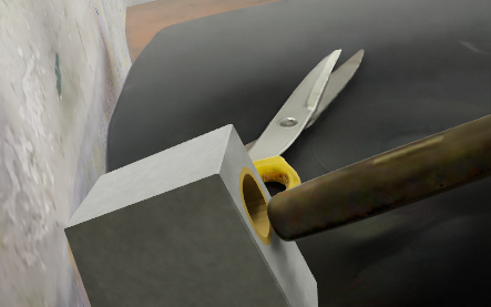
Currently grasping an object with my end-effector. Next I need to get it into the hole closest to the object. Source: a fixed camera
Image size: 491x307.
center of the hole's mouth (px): (256, 204)
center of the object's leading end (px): (273, 221)
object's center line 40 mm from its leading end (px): (443, 161)
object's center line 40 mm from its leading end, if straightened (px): (446, 167)
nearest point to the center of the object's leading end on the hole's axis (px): (263, 202)
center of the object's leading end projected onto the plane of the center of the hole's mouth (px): (266, 223)

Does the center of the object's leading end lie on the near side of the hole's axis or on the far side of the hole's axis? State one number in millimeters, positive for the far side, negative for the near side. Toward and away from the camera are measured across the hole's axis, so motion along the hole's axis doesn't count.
3.0

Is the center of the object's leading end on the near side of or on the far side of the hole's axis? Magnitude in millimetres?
far side, 3.0 mm

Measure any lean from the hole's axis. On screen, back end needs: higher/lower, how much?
Lower, 2°
